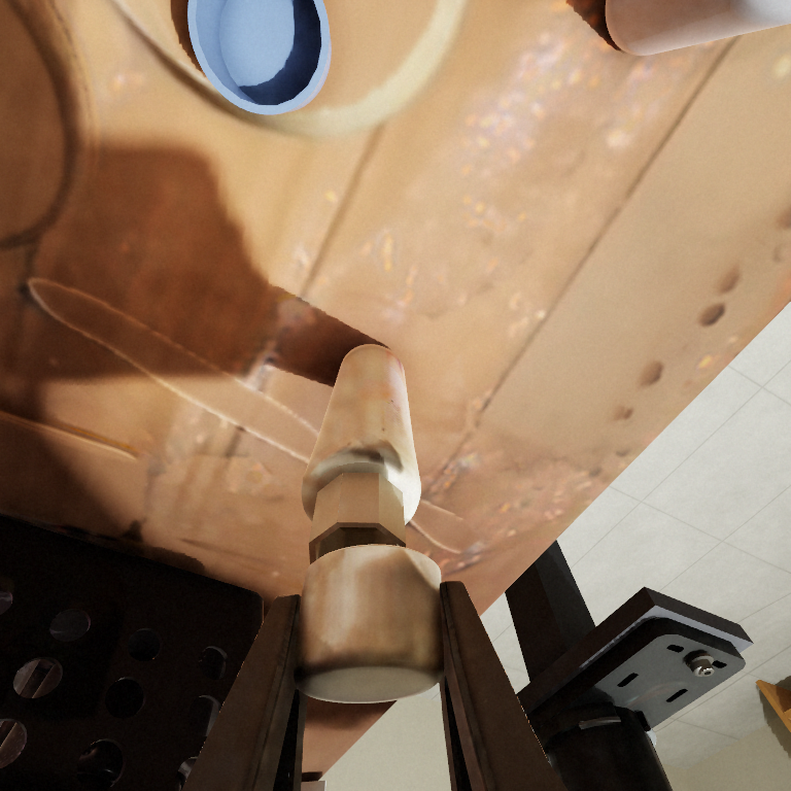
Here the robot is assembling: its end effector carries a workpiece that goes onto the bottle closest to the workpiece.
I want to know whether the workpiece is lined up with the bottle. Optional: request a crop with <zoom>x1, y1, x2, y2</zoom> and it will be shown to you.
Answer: <zoom>240, 410, 500, 670</zoom>
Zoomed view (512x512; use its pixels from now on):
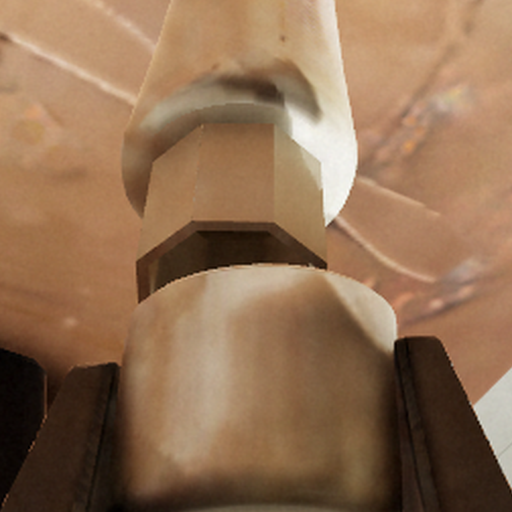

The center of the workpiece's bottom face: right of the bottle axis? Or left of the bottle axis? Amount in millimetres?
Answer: Right, 3 mm

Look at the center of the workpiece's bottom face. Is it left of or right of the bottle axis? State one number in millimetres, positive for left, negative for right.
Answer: -3

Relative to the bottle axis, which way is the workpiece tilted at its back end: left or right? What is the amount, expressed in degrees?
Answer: 0°

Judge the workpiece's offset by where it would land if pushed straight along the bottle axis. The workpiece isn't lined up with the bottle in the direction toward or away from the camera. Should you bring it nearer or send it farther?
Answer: Farther

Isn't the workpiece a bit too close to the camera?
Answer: Yes

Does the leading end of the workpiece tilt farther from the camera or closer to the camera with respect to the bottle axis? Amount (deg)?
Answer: Closer, 16°

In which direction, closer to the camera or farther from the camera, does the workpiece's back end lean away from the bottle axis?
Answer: Farther
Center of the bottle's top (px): (231, 289)
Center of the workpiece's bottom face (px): (262, 320)
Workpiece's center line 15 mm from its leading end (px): (258, 479)
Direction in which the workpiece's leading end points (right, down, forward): [-0.01, -0.71, 0.71]
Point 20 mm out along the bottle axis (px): (221, 462)
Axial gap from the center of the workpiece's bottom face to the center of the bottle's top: 6 mm
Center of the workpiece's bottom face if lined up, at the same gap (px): (228, 336)
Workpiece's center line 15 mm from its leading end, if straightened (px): (260, 458)
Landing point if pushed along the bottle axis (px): (263, 273)
